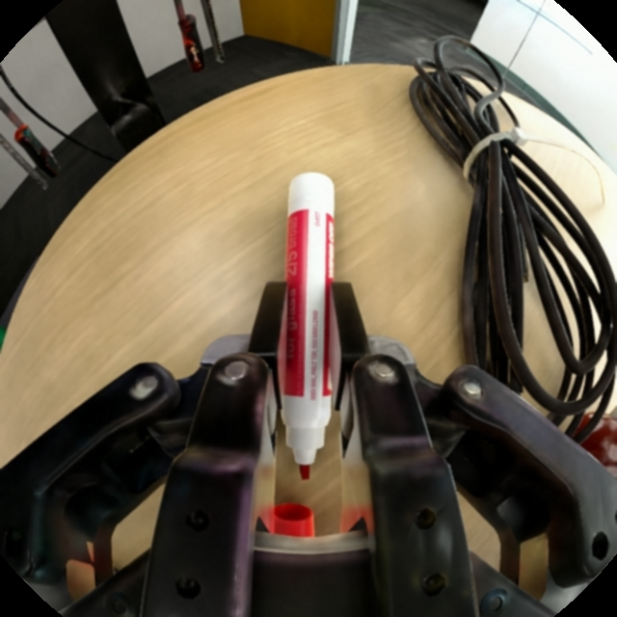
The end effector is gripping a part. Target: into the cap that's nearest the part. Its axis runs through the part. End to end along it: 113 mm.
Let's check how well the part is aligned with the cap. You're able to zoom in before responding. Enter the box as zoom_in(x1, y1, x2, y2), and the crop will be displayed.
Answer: zoom_in(240, 370, 410, 540)
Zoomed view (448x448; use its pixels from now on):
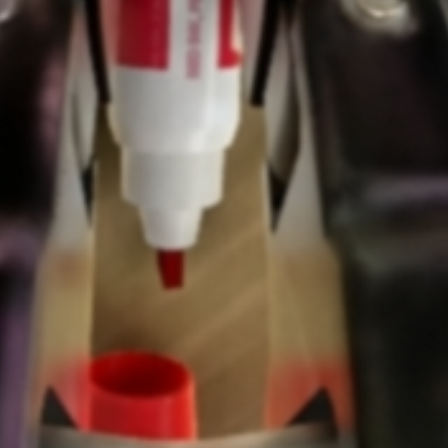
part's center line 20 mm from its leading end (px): (174, 146)
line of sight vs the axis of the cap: 61°
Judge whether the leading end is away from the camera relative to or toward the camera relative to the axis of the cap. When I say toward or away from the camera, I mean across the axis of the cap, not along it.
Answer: toward
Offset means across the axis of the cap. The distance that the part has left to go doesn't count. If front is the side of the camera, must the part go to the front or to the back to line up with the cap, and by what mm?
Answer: To the back, 2 mm.
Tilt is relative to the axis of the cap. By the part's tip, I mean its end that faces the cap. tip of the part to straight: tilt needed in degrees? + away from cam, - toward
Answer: -3°
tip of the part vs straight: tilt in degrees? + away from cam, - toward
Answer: +3°
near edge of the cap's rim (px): (135, 398)
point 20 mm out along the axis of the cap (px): (139, 250)
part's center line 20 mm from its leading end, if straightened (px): (174, 145)
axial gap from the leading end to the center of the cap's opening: 15 mm
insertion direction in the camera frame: [-0.03, 0.97, -0.24]
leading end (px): (171, 285)
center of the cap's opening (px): (136, 374)
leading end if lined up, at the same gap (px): (138, 279)
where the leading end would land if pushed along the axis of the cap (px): (168, 381)
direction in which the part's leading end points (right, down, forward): [-0.02, 0.98, -0.20]
